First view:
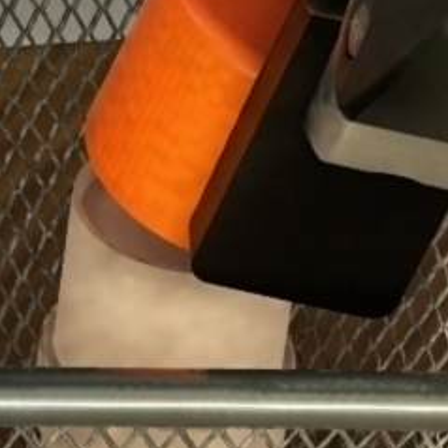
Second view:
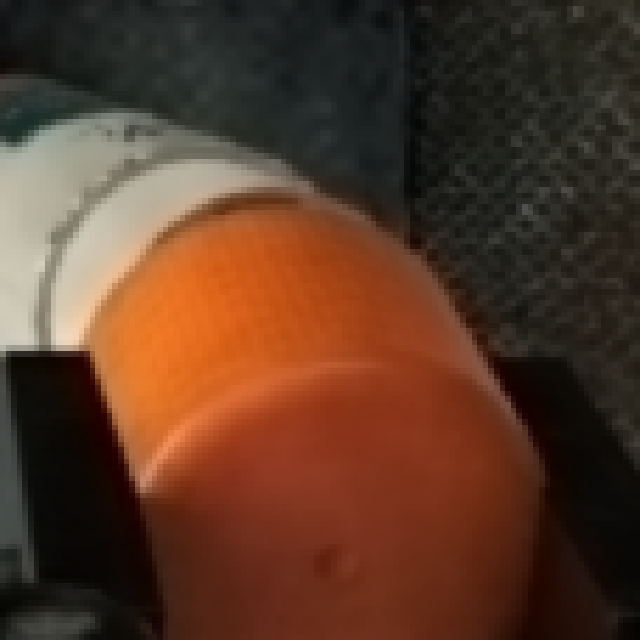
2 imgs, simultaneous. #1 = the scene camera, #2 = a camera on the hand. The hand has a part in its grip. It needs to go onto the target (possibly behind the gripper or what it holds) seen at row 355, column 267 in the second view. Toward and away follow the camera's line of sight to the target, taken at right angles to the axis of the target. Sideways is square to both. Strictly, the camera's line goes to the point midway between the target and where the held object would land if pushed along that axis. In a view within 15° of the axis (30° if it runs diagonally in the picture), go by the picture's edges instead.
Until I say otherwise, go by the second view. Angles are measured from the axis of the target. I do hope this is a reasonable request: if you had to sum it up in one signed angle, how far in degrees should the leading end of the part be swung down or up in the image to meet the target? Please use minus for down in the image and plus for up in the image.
-16°

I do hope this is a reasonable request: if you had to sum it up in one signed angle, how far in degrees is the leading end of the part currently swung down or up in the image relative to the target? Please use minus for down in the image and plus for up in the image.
+16°

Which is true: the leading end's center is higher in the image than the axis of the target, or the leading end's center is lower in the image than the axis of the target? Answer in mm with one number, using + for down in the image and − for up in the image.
2
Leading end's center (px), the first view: (211, 170)
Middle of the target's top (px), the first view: (188, 202)
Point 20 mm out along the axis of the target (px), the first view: (209, 43)
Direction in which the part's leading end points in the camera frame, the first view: [-0.39, 0.71, 0.59]
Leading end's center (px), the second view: (267, 392)
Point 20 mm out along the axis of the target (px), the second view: (359, 407)
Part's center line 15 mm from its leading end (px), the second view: (307, 492)
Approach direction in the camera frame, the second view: [-0.16, -0.20, 0.97]
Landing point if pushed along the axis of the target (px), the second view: (246, 378)
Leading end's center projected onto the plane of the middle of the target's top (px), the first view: (205, 212)

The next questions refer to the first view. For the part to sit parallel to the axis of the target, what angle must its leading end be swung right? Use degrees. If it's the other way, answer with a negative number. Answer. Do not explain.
15

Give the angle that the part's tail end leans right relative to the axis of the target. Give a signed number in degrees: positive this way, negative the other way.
15
